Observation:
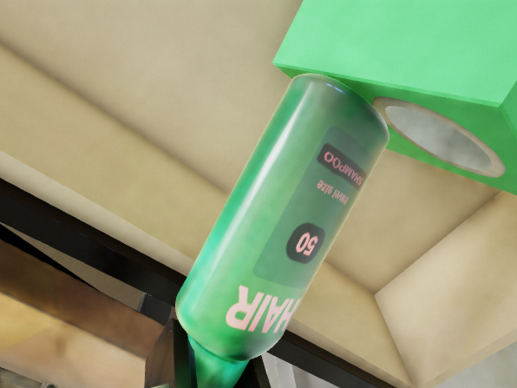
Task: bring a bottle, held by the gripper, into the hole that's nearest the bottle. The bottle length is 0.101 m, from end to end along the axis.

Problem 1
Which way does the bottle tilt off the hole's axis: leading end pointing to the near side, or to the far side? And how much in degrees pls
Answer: Far side, 5 degrees
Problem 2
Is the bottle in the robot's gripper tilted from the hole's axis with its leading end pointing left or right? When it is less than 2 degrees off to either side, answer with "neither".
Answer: neither
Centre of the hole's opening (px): (438, 140)
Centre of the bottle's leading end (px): (346, 104)
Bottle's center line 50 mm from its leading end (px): (270, 245)
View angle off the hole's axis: 77 degrees
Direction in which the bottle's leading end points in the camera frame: [0.47, -0.88, -0.09]
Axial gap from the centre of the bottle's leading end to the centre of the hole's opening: 3 mm
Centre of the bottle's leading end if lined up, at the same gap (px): (432, 150)
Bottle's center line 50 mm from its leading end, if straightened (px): (269, 242)
